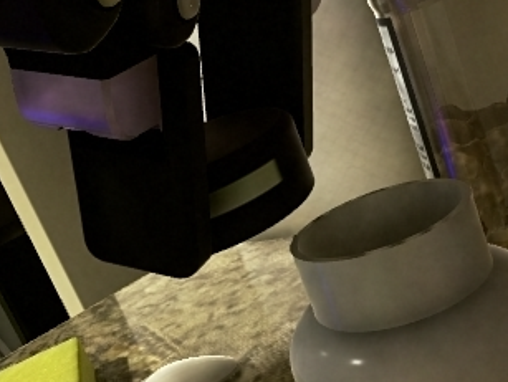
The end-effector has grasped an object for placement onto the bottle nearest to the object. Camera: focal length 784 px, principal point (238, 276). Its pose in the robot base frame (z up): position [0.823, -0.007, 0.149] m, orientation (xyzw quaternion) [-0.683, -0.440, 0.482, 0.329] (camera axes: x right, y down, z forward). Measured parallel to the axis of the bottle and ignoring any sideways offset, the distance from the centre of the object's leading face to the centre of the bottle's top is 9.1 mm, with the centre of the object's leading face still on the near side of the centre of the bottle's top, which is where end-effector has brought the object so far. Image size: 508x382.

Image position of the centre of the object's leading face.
(216, 216)

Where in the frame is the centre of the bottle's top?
(377, 217)

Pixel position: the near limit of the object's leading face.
(220, 253)

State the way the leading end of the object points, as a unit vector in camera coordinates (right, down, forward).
[0.36, 0.86, 0.37]

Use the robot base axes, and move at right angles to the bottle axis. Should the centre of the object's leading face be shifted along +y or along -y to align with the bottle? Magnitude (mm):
26.5 mm +y

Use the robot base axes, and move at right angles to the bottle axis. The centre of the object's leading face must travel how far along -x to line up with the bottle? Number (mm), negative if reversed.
-12.1

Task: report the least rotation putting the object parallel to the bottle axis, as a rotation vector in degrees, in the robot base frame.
[0, -3, 0]

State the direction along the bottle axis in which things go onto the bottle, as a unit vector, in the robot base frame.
[0.00, 0.00, -1.00]

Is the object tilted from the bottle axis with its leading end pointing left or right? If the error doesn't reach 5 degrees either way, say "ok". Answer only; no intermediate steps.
ok

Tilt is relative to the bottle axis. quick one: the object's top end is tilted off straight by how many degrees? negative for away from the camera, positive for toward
+3°

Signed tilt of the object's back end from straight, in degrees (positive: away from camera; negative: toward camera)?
-3°

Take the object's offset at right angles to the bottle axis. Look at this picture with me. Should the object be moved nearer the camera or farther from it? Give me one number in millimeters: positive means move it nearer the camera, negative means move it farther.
+8.7 mm

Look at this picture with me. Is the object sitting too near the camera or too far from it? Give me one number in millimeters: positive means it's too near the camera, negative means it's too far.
-8.7 mm

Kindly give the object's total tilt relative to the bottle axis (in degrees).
3
